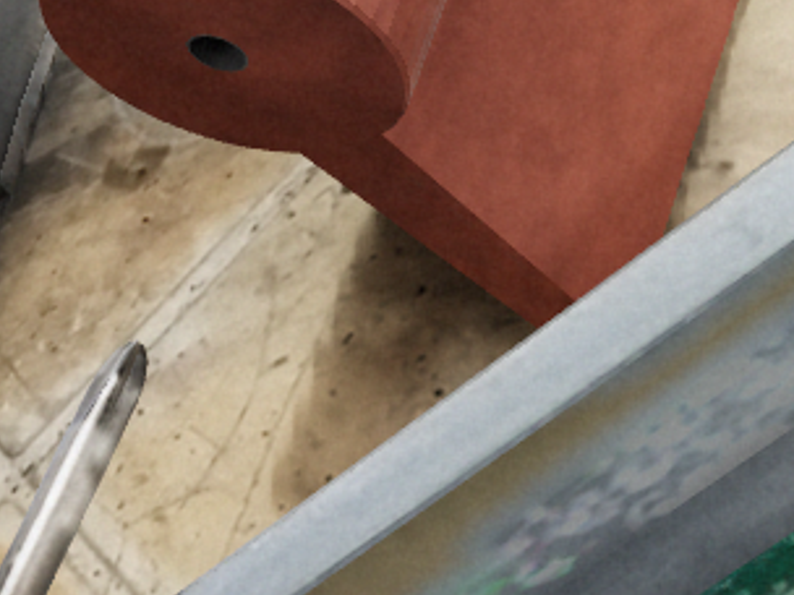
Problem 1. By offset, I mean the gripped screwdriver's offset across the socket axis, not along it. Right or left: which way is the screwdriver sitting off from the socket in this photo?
right
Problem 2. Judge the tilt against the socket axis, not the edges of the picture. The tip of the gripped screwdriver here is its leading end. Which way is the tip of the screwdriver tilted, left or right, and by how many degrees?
Right, 5 degrees
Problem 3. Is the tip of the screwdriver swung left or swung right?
It's swung right.
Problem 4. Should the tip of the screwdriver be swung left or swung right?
It should be swung left.
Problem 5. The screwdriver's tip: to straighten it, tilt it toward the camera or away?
Toward, by 3°.
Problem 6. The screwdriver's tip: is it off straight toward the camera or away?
Away, by 3°.
